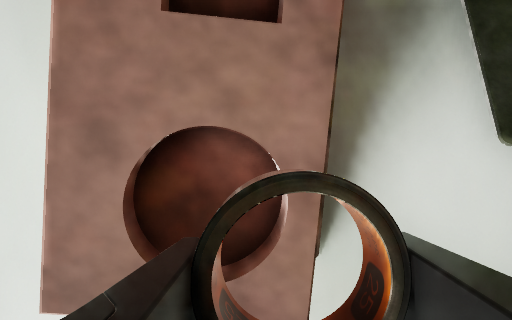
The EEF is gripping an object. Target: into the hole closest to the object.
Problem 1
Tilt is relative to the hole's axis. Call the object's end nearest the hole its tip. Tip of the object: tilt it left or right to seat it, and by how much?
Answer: Left by 3°

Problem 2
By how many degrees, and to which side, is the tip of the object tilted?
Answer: 3° to the right

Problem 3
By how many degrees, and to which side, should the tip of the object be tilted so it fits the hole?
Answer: 3° to the left

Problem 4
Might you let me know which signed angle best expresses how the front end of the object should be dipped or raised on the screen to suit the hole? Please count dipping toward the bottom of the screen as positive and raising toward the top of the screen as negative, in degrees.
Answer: -7°

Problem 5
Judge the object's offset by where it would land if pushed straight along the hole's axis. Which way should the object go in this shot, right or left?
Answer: It should go left.

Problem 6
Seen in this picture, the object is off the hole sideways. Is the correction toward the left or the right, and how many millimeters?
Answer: Toward the left, 23.8 mm

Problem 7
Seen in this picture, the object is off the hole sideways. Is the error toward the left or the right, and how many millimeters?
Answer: Toward the right, 23.8 mm

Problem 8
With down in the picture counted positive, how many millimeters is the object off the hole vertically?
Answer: 7.7 mm

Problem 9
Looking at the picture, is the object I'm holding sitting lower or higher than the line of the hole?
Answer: lower

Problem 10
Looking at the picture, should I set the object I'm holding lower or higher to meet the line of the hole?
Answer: higher
